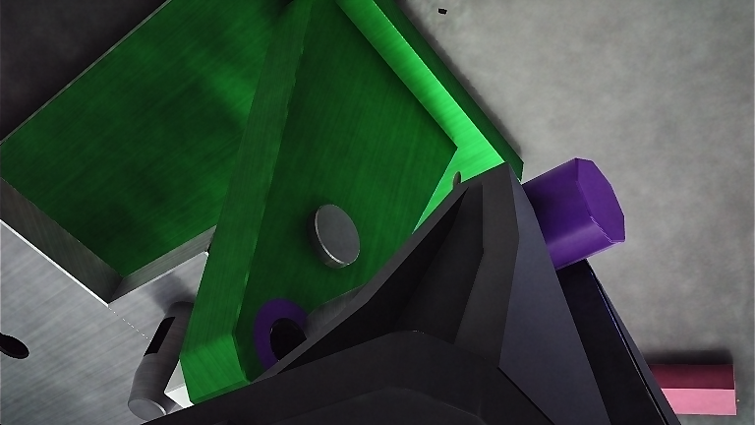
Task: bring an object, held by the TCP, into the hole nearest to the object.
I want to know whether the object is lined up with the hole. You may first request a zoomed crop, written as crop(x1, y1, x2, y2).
crop(270, 280, 380, 390)
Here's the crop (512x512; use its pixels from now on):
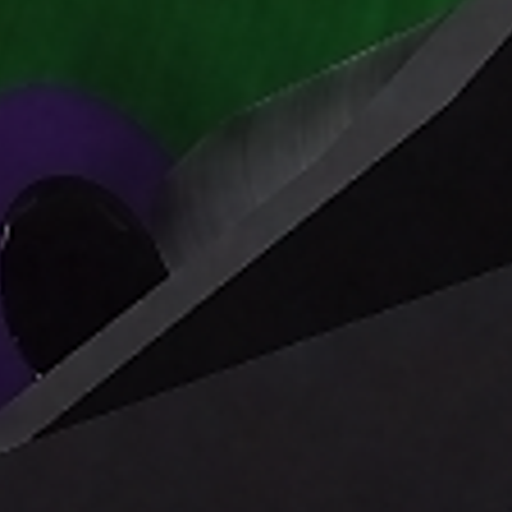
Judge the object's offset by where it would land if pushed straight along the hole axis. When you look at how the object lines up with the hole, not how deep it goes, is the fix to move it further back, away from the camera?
No
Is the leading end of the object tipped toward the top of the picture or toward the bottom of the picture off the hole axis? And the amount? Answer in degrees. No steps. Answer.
0°
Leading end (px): (197, 238)
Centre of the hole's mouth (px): (86, 296)
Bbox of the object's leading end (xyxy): [140, 162, 253, 315]
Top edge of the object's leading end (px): (165, 165)
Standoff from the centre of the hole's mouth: 2.6 mm
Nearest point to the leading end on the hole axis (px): (130, 276)
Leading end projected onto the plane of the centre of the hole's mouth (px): (153, 258)
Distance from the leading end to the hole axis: 4.7 mm
